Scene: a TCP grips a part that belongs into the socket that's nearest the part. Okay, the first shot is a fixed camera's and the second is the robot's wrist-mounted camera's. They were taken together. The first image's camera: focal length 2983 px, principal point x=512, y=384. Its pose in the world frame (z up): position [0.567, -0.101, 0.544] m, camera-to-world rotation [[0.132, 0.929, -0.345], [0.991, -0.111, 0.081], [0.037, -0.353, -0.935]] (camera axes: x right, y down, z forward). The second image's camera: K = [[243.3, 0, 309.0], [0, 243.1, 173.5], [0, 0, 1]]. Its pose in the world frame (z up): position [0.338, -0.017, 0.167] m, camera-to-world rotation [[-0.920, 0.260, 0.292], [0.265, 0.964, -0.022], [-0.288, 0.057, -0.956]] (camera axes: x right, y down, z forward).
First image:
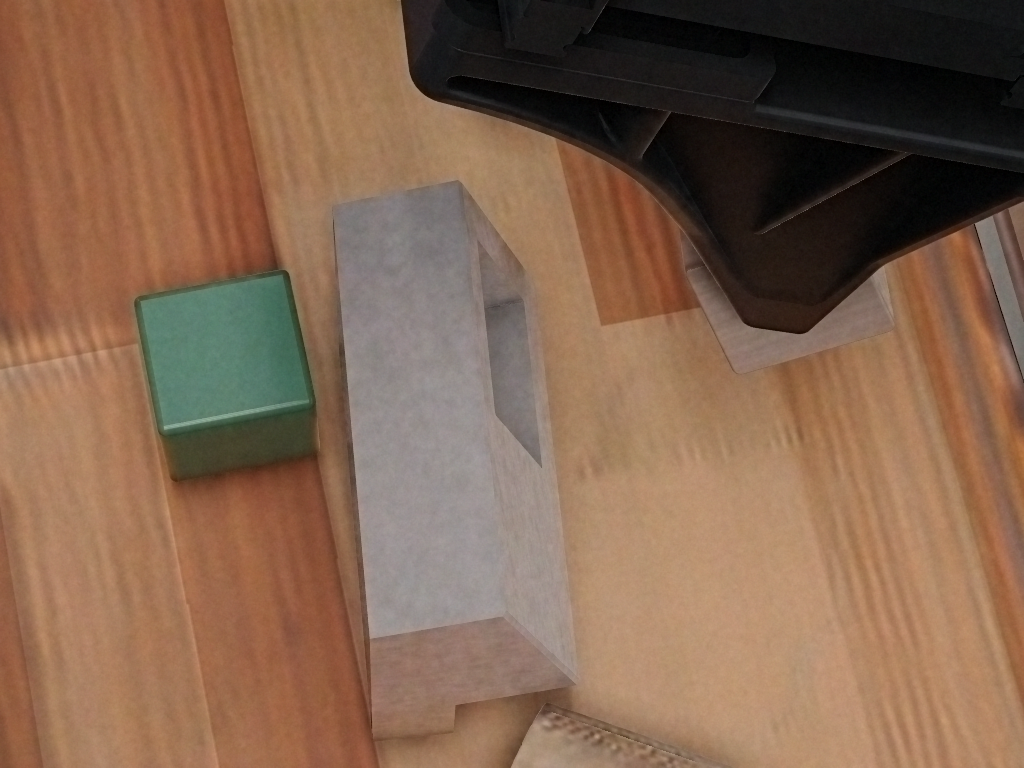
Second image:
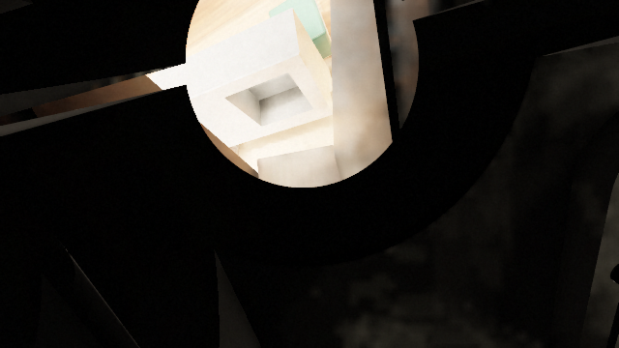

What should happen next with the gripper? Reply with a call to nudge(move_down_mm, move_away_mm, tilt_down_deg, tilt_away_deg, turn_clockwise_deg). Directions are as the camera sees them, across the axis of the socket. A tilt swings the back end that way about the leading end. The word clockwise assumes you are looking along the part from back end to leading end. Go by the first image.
nudge(9.7, -1.3, 6, 1, -21)
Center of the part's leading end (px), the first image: x=700, y=262
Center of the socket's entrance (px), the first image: x=510, y=355
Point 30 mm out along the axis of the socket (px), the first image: x=675, y=324
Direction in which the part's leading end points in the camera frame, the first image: [-0.93, 0.28, 0.23]
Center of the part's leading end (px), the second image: x=297, y=165
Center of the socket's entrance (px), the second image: x=272, y=103
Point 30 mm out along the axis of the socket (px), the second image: x=278, y=159
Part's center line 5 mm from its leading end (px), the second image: x=299, y=176
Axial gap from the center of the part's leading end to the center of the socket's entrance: 36 mm
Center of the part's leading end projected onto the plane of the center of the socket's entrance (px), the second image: x=288, y=95
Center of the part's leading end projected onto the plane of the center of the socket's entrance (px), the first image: x=501, y=301
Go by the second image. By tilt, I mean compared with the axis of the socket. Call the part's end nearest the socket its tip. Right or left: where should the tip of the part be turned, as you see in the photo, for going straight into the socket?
right
